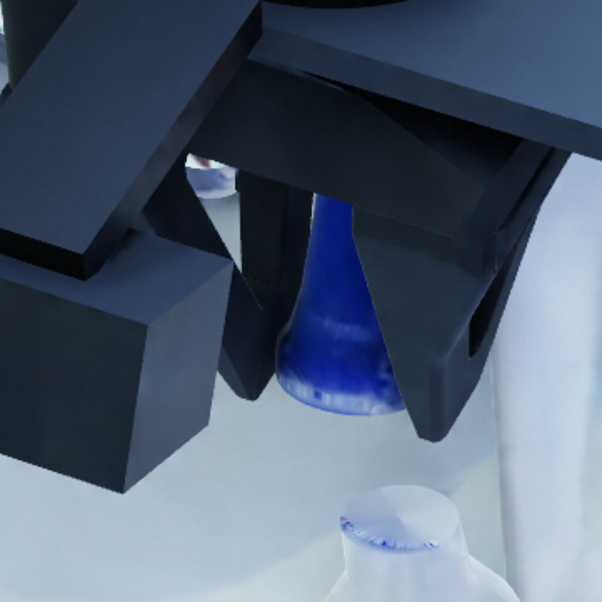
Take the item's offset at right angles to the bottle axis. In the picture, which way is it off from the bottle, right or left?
left

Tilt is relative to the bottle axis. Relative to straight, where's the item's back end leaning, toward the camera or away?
It's leaning away from the camera.

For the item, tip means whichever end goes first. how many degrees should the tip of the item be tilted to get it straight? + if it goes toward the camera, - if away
-7°

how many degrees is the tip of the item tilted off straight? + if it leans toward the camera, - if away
+7°

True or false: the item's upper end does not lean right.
false

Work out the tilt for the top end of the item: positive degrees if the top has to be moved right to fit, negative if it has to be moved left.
-7°

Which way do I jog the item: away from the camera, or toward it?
toward

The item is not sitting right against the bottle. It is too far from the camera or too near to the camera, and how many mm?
Too far from the camera, by 7.5 mm.
